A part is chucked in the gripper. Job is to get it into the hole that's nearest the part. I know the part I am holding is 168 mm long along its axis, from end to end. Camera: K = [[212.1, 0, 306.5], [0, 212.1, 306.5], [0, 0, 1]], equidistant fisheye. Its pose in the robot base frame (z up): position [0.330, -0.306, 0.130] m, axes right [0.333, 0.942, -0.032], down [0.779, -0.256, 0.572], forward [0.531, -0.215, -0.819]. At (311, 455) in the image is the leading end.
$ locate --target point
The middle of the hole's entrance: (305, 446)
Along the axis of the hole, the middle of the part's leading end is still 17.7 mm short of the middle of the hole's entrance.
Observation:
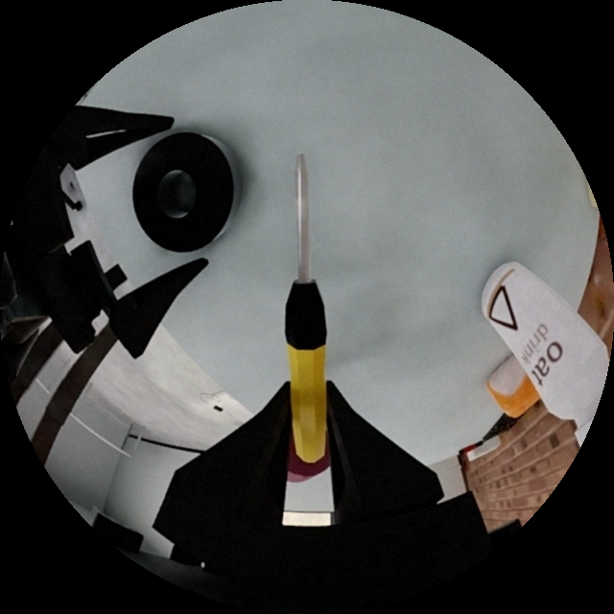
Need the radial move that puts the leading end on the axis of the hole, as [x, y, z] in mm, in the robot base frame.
[0.0, 0.0, -12.0]

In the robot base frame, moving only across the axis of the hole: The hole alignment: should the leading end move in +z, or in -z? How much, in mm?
-z, 12.0 mm

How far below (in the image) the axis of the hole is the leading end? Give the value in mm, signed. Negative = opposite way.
12.0

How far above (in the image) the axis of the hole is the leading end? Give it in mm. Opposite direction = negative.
-12.0

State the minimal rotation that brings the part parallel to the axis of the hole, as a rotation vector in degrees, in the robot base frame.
[7, 11, -16]

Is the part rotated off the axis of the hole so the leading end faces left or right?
right

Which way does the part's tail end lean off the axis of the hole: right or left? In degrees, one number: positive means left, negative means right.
15

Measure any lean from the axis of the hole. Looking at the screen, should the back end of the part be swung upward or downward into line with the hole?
downward

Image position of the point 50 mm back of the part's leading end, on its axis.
(309, 412)

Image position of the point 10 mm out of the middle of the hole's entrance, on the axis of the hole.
(308, 443)

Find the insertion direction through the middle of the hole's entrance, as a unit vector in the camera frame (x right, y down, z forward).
[-0.24, 0.79, 0.56]

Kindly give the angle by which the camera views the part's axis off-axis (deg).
28 degrees

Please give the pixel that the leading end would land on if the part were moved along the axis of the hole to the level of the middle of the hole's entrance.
(305, 460)

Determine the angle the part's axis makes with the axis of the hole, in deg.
21 degrees
